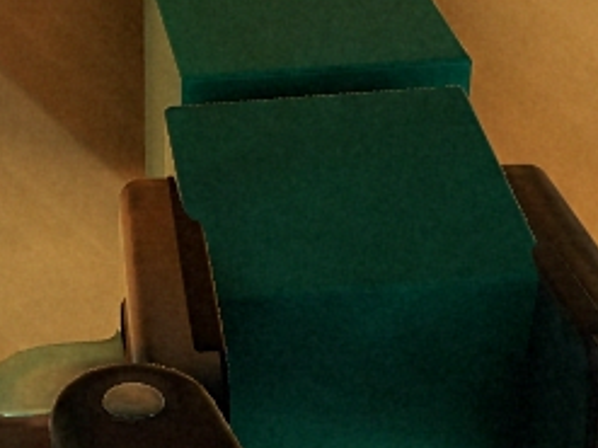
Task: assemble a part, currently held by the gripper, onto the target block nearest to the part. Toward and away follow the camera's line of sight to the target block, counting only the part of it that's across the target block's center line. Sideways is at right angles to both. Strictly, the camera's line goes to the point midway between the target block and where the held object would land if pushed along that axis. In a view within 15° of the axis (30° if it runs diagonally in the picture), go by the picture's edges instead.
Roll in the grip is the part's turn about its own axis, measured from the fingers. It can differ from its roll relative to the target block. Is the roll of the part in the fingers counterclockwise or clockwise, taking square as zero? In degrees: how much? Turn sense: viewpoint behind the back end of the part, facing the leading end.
counterclockwise, 2°
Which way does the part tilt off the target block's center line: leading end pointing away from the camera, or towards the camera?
towards
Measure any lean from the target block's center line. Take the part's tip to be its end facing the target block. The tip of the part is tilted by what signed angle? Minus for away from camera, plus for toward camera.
+3°
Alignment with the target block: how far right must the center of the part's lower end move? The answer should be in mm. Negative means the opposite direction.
2
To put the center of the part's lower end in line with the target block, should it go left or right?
right
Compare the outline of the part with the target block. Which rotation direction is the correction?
Clockwise
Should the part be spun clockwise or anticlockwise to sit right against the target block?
clockwise
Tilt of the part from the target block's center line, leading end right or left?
right
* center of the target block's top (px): (323, 193)
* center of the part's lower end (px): (309, 213)
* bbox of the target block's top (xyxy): [179, 59, 475, 319]
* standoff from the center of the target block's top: 4 mm
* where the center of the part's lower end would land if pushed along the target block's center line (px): (302, 194)
